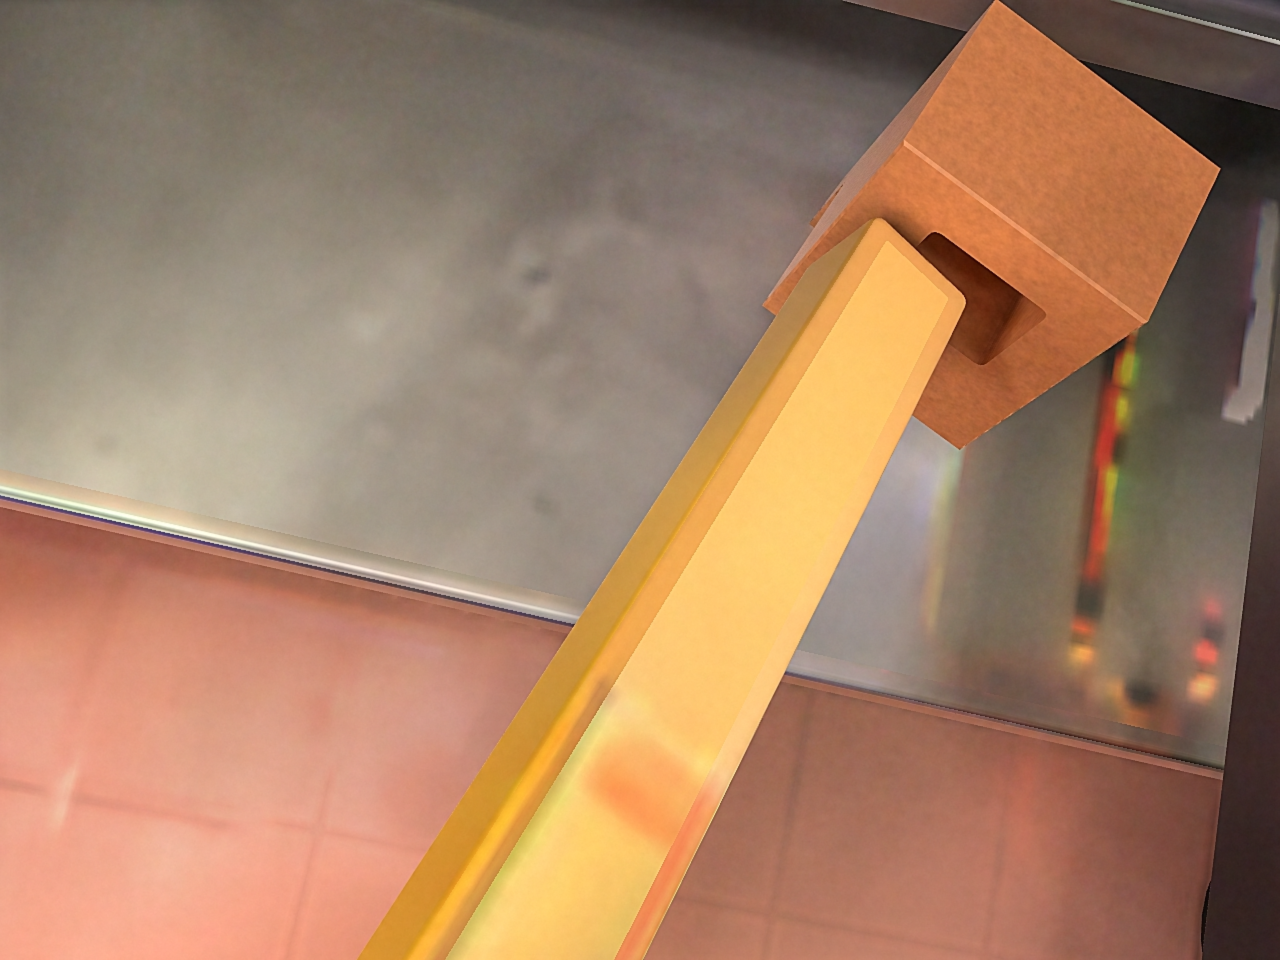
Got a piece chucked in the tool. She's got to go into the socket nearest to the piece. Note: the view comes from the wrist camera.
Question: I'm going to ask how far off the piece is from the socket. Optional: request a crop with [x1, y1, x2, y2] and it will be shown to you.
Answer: [490, 100, 1090, 700]
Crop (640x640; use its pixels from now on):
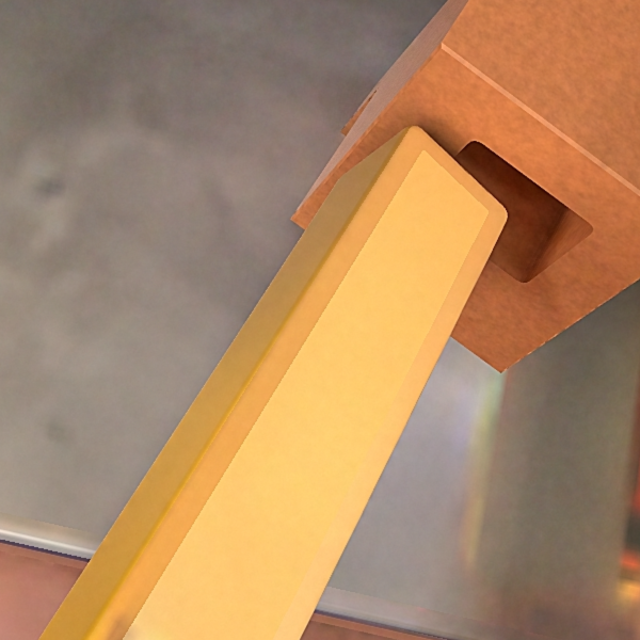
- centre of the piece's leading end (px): [424, 191]
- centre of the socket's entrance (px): [500, 214]
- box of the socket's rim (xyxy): [410, 137, 597, 285]
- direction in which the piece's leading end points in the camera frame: [0.46, -0.72, 0.51]
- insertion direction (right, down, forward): [0.50, -0.74, 0.45]
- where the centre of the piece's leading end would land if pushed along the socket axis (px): [432, 177]
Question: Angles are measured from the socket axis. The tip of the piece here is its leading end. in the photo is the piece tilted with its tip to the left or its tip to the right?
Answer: left
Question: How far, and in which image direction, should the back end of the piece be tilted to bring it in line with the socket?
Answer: 2° to the left
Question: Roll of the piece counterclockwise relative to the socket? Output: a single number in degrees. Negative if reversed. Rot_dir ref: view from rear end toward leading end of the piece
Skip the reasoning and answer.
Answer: -9
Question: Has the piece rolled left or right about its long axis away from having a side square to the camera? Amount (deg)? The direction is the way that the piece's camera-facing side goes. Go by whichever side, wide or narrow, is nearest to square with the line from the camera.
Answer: 19° right
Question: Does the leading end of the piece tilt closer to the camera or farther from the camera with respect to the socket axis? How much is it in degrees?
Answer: 4° farther
